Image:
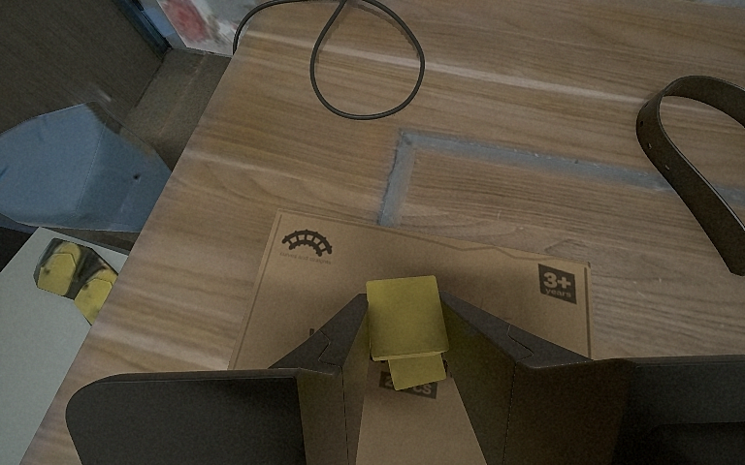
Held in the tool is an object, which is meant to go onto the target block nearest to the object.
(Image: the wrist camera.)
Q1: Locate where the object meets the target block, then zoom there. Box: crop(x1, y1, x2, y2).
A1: crop(280, 240, 480, 440)
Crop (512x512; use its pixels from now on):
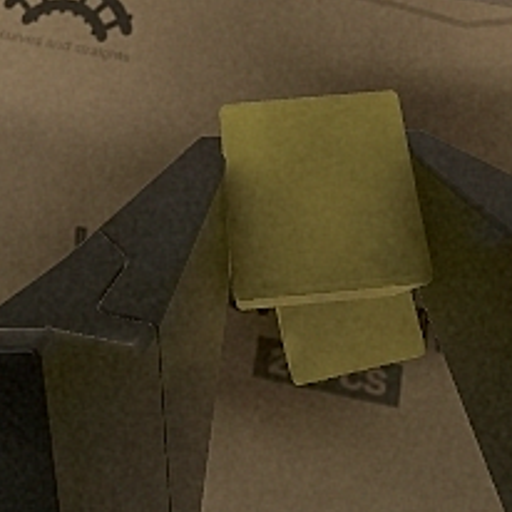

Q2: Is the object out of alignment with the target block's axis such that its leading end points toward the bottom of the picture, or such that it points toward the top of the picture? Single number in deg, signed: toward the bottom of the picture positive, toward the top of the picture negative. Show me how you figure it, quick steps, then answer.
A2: Leading end at (307, 218)
20 mm back along its center line: (317, 194)
If it were straight, that would be at (319, 222)
The difference has a component of 27.5 px toward the top of the picture
At about 7.62 px/mm, that's 27.5 / 7.62 = 3.6 mm
Its rear end leans asin(3.6 / 20) = 10° that way, so its leading end points toward the bottom of the picture
Final answer: 10

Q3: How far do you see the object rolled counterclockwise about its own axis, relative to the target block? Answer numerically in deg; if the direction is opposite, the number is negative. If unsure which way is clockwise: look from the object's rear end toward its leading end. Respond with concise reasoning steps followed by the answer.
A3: Across its leading end, its midline runs from (230, 225) to (383, 211)
Matched to the target block, that would run from (231, 235) to (381, 201)
So it's rolled about 7° clockwise
Final answer: -7

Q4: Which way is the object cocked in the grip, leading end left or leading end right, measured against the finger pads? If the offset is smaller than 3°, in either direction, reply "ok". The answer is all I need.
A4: ok

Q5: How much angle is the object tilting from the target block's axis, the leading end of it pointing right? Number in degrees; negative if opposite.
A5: 0

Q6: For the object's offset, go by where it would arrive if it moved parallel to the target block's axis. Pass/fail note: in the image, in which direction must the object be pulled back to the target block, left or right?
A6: Right

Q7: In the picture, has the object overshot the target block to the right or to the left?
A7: It has overshot to the left.

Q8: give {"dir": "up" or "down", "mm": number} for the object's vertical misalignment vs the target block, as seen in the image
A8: {"dir": "up", "mm": 14.7}

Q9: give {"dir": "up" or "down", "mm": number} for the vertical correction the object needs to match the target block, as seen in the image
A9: {"dir": "down", "mm": 14.7}

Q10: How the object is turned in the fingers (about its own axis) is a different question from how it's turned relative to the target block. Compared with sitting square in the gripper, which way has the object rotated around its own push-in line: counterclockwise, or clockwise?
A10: It has rotated counterclockwise, by 3 degrees.

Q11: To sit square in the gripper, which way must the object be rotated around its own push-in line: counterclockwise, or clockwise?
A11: It must be rotated clockwise, by 3 degrees.
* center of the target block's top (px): (344, 297)
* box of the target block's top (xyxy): [263, 212, 429, 388]
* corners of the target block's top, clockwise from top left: (263, 241), (391, 212), (429, 356), (293, 388)
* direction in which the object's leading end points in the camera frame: [0.02, 0.47, 0.88]

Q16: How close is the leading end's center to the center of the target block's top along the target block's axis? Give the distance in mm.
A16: Can't tell exactly from nearly end-on: about 9 to 25 mm. A side view would help.
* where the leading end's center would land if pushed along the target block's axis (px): (297, 215)
